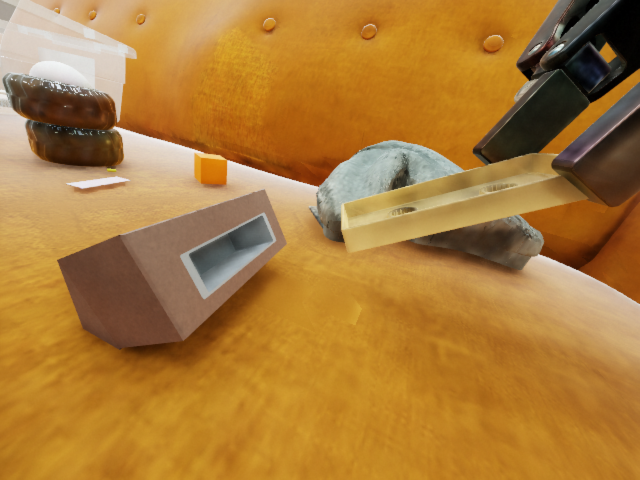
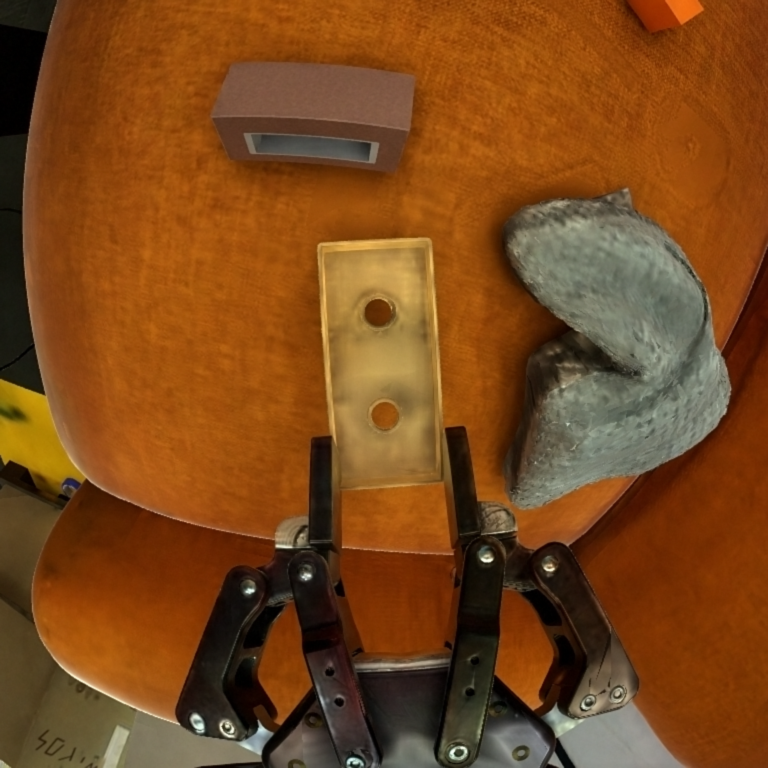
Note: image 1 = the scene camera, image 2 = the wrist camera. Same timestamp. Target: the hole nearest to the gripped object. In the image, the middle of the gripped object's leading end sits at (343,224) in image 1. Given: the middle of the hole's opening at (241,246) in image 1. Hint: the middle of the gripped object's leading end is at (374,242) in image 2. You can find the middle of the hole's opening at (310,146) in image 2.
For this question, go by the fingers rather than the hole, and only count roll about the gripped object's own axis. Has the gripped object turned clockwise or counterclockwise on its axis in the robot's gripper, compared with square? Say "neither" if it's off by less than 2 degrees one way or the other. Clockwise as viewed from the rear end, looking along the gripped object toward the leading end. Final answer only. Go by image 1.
Clockwise
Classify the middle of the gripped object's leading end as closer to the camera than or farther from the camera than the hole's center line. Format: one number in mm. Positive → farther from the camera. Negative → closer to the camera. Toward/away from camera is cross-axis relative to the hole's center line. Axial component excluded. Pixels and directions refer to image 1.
29
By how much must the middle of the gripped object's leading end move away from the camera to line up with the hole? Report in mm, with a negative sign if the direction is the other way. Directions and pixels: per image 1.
-29
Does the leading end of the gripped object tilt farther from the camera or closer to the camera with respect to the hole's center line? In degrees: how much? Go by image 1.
Closer, 10 degrees
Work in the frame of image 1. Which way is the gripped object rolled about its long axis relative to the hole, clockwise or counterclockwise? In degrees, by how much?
Counterclockwise, 4 degrees
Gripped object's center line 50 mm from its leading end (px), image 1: (465,194)
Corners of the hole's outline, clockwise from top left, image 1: (188,254), (262,215), (273,241), (208,292)
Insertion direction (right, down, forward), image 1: [-0.90, 0.23, 0.36]
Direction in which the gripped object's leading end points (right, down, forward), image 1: [-0.96, 0.23, 0.18]
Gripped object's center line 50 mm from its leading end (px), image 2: (382,382)
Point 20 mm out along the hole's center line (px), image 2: (301,192)
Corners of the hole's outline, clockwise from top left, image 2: (250,134), (371,143), (368,161), (256,152)
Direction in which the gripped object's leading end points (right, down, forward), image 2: [-0.06, -1.00, -0.07]
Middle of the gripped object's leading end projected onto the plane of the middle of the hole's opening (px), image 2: (383,167)
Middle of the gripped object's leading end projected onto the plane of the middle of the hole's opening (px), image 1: (281,241)
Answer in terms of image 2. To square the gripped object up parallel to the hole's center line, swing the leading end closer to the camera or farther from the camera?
Farther
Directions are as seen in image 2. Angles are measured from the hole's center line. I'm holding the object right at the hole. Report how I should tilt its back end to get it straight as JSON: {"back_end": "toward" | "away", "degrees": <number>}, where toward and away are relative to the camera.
{"back_end": "toward", "degrees": 3}
